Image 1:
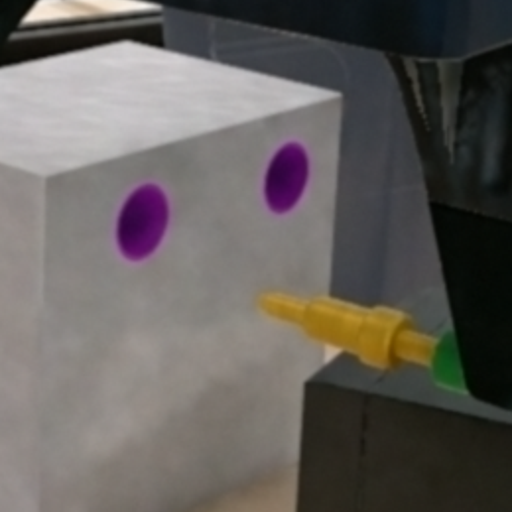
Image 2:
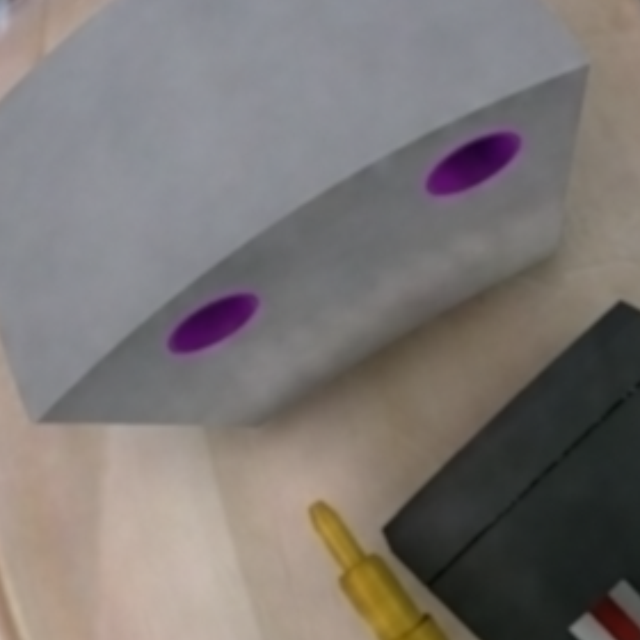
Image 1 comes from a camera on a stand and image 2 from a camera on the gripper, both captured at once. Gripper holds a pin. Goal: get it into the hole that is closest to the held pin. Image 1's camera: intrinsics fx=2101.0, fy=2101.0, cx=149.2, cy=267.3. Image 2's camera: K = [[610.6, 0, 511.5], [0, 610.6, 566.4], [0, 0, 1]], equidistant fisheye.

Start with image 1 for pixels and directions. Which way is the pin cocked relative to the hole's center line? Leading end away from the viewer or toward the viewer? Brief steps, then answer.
Leading end at (259, 300)
30 mm back along its center line: (412, 346)
If it were straight, that would be at (404, 348)
The difference has a component of 7.4 px away from the viewer
At about 3.26 px/mm, that's 7.4 / 3.26 = 2.3 mm
Its rear end leans asin(2.3 / 30) = 4° that way, so its leading end points toward the viewer
=> toward
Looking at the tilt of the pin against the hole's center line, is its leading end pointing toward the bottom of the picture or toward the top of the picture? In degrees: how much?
1 deg down
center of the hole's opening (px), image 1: (142, 222)
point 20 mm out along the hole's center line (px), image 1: (228, 249)
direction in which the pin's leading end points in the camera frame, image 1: [-0.79, -0.24, 0.56]
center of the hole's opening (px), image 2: (213, 324)
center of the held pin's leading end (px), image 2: (313, 503)
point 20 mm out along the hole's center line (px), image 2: (276, 446)
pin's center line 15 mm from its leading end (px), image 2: (373, 590)
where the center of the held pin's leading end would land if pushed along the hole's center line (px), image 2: (226, 338)
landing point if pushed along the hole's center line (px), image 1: (135, 259)
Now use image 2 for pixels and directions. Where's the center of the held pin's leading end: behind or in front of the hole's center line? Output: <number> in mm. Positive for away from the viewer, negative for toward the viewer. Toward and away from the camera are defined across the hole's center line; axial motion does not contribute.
6.8
